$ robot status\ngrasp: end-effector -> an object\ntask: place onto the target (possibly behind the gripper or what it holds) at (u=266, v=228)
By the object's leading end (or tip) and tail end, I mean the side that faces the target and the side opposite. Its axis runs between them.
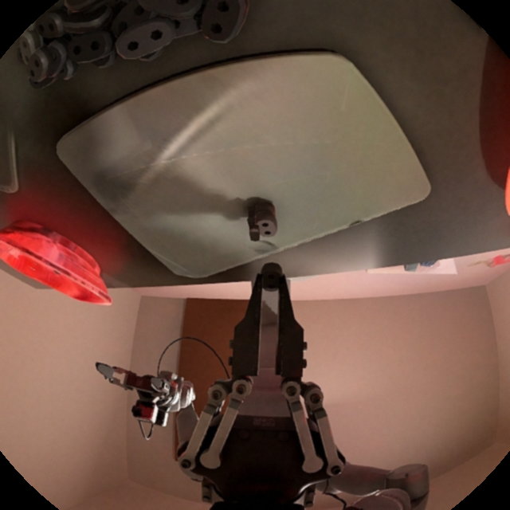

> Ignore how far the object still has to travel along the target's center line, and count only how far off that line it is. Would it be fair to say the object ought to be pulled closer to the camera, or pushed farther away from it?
pulled
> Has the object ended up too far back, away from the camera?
Yes
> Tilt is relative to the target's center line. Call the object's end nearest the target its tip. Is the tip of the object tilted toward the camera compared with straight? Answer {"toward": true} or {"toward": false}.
{"toward": false}
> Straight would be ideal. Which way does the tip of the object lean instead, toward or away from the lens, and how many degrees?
Away from the lens, 20°
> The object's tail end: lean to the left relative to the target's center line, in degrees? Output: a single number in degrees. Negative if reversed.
1
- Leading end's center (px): (271, 273)
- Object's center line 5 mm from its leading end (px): (271, 279)
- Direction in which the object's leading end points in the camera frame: [0.07, -0.67, 0.74]
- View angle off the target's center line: 55 degrees
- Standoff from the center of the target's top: 2.52 cm
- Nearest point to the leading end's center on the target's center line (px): (265, 264)
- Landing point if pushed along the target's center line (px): (271, 239)
